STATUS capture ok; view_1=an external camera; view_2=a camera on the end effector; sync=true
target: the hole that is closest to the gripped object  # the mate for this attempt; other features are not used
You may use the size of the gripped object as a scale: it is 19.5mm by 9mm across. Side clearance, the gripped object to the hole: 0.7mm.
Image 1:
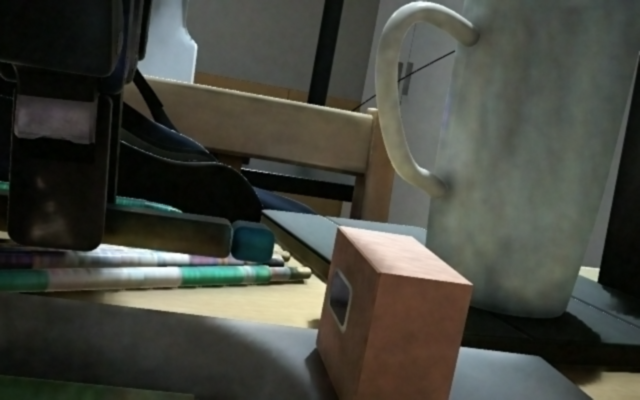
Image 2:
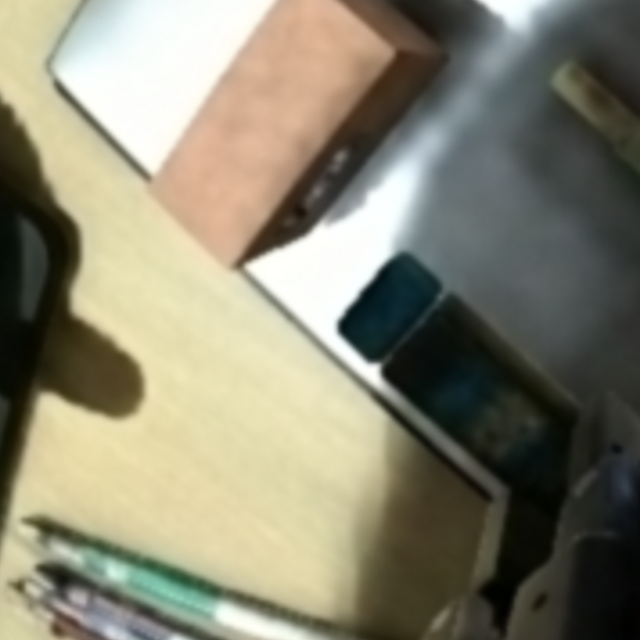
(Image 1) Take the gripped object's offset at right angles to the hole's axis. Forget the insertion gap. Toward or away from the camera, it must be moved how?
Toward the camera
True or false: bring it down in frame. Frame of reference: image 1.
True
